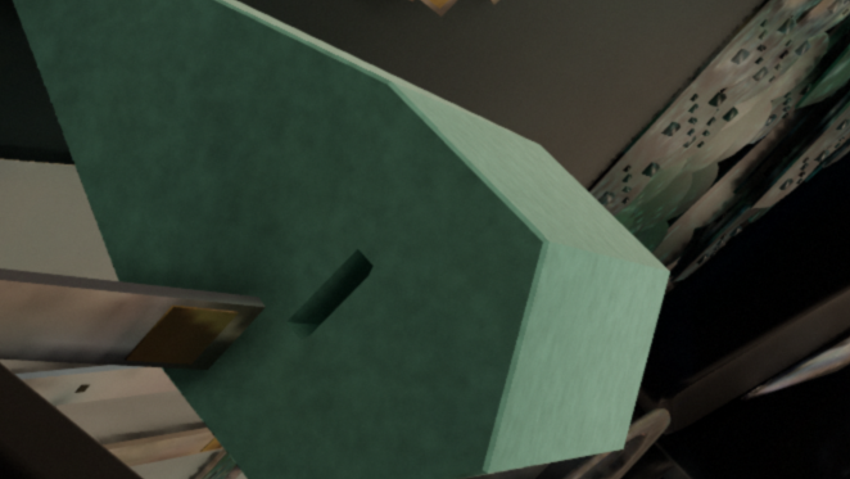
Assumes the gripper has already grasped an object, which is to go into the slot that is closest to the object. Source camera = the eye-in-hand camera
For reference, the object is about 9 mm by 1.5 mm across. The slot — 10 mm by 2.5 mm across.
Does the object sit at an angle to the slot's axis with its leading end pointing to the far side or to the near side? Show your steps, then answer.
Leading end at [232, 333]
20 mm back along its center line: [92, 322]
If it were straight, that would be at [128, 329]
The difference has a component of 39.0 px to the far side
At about 10.09 px/mm, that's 39.0 / 10.09 = 3.9 mm
Its rear end leans asin(3.9 / 20) = 11° that way, so its leading end points to the near side
Answer: near side

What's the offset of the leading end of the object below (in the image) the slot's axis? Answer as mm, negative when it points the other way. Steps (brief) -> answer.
Leading end at [232, 333], slot at [330, 295]
Gap along the axis ≈ 1.8 mm
Pushed straight in, it lands at [241, 334]
Its miss has a component of 44.4 px toward the bottom of the picture
Scale that way ≈ 10.67 px/mm
Offset = 44.4 / 10.67 = 4.2 mm
Answer: 4.2

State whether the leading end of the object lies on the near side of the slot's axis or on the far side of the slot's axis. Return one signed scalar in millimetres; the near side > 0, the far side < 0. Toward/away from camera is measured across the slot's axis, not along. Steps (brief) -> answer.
Leading end at [232, 333], slot at [330, 295]
Gap along the axis ≈ 1.8 mm
Pushed straight in, it lands at [241, 334]
Its miss has a component of 87.3 px to the far side
Scale that way ≈ 9.69 px/mm
Offset = 87.3 / 9.69 = 9.0 mm
Answer: -9.0

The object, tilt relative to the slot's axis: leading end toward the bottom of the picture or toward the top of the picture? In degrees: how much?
1° down

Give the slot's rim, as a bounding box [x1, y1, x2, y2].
[286, 248, 375, 342]

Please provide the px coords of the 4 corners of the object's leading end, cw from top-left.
[258, 296], [265, 307], [207, 370], [200, 359]

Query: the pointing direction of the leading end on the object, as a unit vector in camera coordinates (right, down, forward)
[0.68, 0.18, 0.72]

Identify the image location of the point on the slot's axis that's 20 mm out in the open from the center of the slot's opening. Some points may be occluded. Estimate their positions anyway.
[236, 286]
